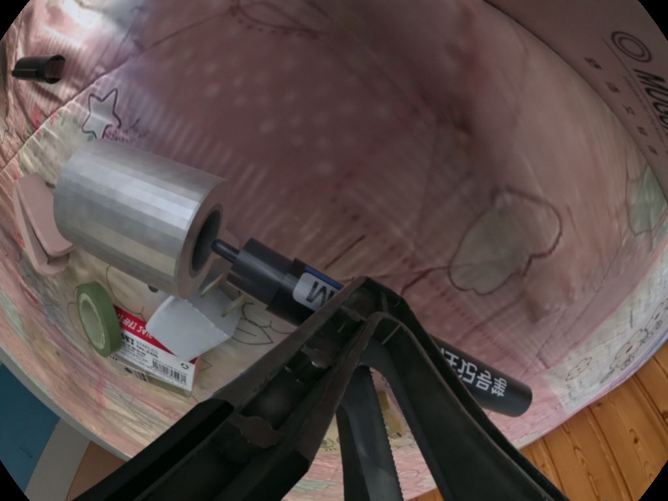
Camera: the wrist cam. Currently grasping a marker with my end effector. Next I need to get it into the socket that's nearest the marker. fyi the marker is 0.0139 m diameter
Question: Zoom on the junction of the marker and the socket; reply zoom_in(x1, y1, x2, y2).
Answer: zoom_in(90, 120, 350, 380)
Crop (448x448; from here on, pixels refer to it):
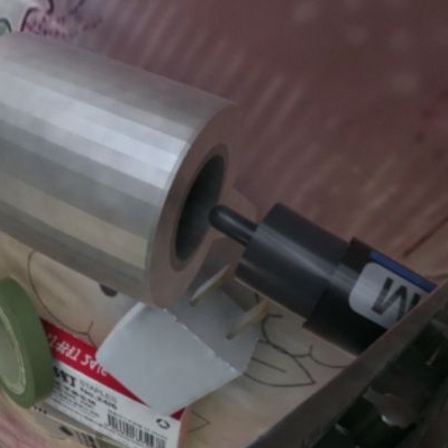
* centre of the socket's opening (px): [200, 207]
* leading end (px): [210, 210]
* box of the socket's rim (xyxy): [175, 154, 224, 261]
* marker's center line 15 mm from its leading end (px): [306, 269]
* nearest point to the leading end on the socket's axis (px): [217, 214]
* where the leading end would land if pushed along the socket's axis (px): [192, 203]

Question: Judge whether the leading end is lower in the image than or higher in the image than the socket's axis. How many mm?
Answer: 0.1 mm higher

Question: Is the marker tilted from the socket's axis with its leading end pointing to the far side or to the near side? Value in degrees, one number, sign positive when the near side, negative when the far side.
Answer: -1.0

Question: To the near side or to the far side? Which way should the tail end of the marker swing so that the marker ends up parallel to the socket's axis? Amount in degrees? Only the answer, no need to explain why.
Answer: 1.0 degrees to the far side

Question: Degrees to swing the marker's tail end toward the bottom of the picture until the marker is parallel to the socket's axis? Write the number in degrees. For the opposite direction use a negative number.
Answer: -10.1

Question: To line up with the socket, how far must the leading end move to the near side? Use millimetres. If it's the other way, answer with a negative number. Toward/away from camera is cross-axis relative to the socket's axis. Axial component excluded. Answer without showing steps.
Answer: -4.4

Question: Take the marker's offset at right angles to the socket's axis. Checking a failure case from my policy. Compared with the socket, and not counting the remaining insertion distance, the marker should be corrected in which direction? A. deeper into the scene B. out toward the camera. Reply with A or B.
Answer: A
